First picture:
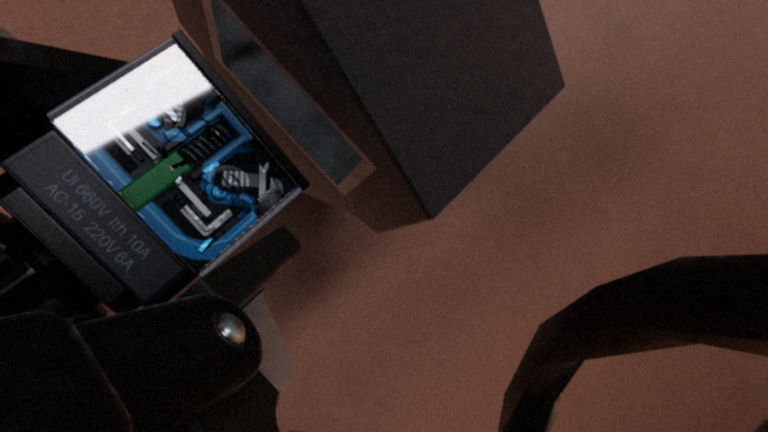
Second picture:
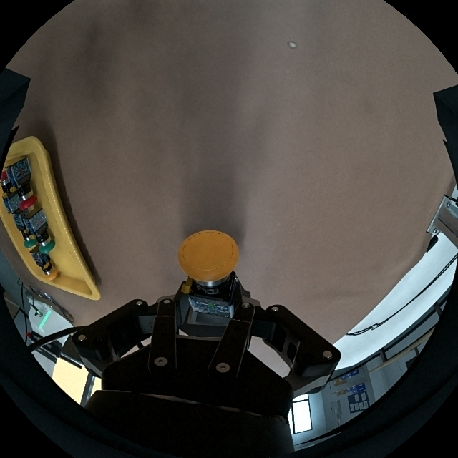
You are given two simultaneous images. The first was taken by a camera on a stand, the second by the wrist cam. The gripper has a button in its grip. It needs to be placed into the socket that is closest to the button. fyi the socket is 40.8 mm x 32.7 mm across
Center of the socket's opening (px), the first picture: x=283, y=104
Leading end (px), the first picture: x=236, y=128
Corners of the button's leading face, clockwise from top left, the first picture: x=180, y=28, x=311, y=184, x=277, y=199, x=172, y=80
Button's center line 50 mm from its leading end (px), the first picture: x=14, y=295
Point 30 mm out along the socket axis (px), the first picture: x=172, y=197
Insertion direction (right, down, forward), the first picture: [0.70, -0.68, 0.24]
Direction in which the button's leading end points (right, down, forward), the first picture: [0.66, -0.65, 0.38]
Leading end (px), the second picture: x=215, y=301
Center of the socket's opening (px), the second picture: x=213, y=308
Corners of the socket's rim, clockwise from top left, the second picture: x=195, y=294, x=234, y=295, x=234, y=323, x=190, y=321
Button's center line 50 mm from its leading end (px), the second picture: x=211, y=273
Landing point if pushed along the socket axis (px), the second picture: x=216, y=307
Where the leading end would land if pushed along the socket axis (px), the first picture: x=274, y=96
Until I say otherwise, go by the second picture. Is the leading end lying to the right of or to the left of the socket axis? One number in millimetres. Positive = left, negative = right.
-3.0
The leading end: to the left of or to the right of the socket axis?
Right
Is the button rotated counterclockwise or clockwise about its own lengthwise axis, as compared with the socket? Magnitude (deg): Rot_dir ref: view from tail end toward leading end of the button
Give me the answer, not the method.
Clockwise, 9 degrees
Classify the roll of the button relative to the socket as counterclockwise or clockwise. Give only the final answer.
Clockwise
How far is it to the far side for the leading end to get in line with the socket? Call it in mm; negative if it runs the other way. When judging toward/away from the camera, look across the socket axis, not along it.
-0.6
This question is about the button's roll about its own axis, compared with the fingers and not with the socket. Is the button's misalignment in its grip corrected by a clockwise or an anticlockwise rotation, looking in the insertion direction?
Anticlockwise
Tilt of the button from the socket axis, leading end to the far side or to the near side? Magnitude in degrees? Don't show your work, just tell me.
Far side, 8 degrees
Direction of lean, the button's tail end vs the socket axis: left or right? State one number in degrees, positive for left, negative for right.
1
